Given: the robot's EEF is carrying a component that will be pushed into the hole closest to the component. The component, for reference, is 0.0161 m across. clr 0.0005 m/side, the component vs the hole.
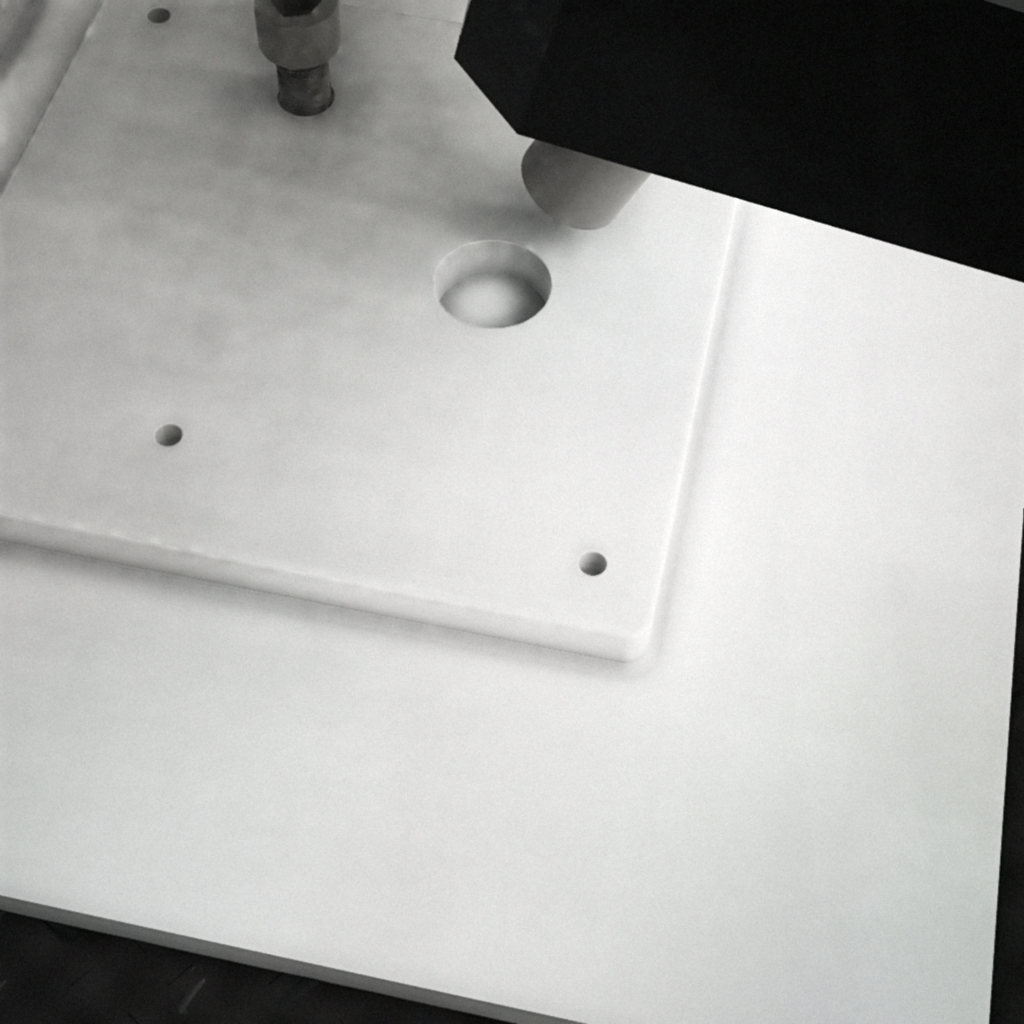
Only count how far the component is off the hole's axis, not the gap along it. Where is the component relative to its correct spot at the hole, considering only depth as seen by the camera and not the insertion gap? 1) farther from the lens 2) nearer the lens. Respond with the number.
1
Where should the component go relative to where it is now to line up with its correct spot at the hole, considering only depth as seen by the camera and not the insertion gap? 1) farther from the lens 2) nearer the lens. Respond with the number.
2
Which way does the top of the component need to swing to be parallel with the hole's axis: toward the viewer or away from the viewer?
Away
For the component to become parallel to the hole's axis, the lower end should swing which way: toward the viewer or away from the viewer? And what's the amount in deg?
4° toward
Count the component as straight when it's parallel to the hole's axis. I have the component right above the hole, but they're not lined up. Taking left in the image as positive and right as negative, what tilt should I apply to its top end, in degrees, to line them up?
25°
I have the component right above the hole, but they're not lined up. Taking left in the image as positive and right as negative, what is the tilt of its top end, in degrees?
-25°
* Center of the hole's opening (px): (492, 282)
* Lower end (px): (569, 186)
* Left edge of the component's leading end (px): (519, 168)
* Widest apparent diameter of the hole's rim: 117 px
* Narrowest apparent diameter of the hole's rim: 87 px
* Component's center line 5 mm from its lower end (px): (585, 165)
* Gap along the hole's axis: 10.9 mm
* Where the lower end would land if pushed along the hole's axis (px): (566, 238)
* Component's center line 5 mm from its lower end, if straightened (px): (570, 160)
